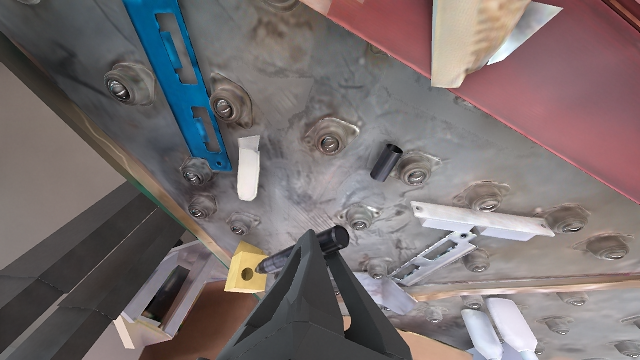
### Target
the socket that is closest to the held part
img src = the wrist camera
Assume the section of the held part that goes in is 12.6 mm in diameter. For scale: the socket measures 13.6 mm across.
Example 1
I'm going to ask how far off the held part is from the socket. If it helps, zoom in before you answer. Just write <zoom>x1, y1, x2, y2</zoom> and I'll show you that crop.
<zoom>230, 220, 330, 320</zoom>
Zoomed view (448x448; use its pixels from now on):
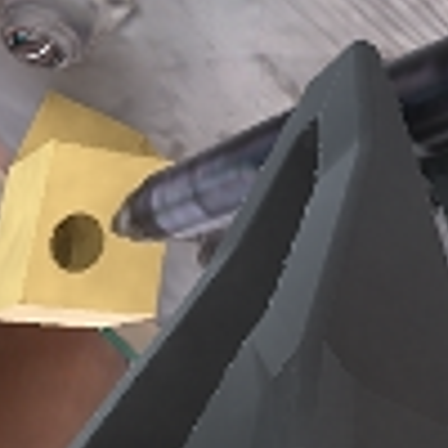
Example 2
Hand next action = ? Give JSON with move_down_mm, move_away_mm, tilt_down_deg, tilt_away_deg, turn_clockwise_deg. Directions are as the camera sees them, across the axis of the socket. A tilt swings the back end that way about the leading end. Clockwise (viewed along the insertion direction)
{"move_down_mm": 0.2, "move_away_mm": -3.2, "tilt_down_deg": 0, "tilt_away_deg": 0, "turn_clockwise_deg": 0}
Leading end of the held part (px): (114, 226)
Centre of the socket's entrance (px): (77, 242)
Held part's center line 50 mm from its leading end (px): (207, 189)
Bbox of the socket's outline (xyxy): [49, 212, 104, 272]
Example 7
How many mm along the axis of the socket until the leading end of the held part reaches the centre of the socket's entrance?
Unclear at this size: probably 8 to 35 mm. A closer look would settle it.
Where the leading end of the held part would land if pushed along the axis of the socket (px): (90, 236)
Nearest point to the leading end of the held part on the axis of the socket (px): (102, 232)
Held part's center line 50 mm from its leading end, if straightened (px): (209, 189)
